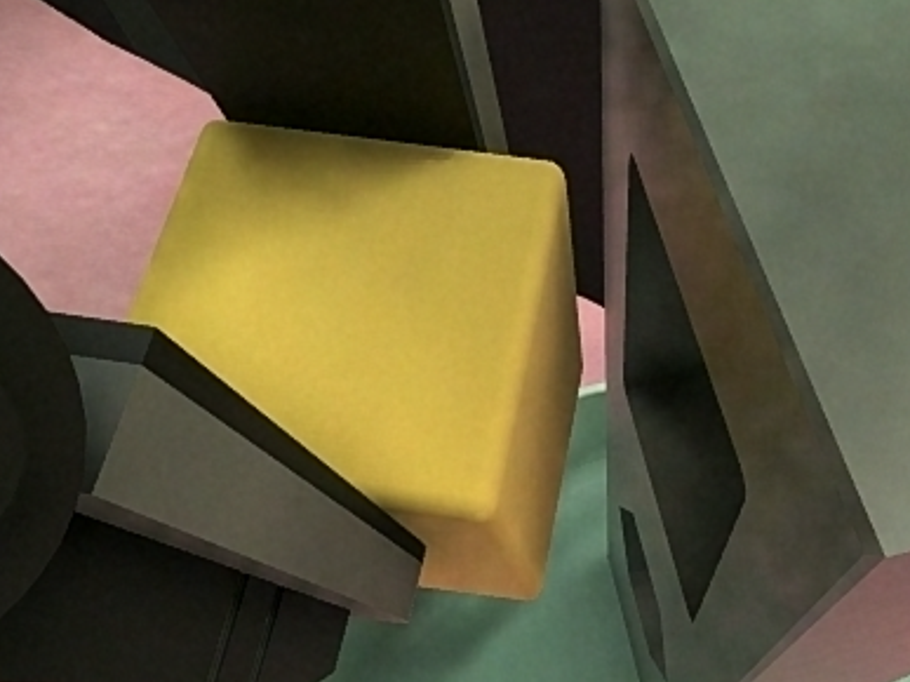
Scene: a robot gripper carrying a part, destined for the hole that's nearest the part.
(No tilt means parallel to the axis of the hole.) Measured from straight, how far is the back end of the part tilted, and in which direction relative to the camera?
12°, away from the camera
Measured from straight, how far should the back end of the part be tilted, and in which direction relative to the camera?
12°, toward the camera
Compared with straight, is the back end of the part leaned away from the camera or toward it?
Away from the camera
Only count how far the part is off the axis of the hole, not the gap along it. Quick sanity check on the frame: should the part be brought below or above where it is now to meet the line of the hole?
Below
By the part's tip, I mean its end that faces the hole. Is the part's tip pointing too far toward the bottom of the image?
Yes
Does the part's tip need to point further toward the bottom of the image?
No
